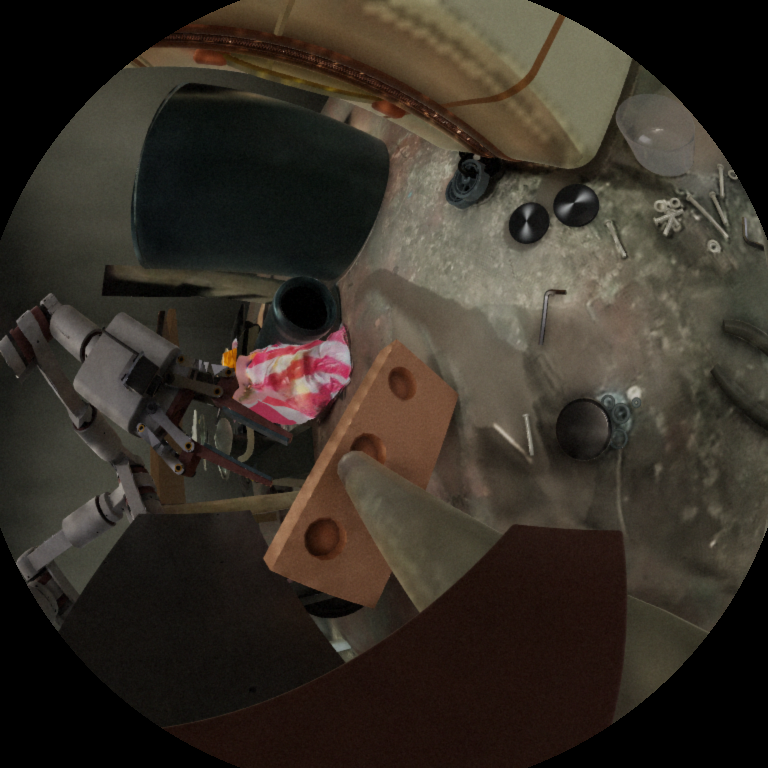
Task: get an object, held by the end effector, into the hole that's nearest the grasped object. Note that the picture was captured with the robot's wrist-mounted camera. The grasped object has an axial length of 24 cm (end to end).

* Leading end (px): x=355, y=468
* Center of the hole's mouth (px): x=368, y=453
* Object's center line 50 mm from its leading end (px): x=370, y=487
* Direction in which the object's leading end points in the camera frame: [-0.27, 0.06, 0.96]
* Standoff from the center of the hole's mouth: 8.4 mm
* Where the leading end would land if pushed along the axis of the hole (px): x=350, y=468
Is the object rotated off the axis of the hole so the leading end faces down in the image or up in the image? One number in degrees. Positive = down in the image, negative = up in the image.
-13
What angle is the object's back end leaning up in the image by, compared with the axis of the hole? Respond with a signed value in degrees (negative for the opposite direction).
-13
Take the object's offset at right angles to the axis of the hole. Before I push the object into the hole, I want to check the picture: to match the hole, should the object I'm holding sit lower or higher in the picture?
higher
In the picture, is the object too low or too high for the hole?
It's too low in the picture.
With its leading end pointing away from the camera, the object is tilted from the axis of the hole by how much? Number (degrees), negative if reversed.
+18
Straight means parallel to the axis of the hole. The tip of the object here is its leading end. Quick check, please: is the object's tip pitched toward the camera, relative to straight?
No
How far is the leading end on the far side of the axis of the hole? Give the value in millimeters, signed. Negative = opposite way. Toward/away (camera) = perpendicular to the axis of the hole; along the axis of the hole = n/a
-17.9
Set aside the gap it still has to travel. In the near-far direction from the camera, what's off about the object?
It's too near the camera.
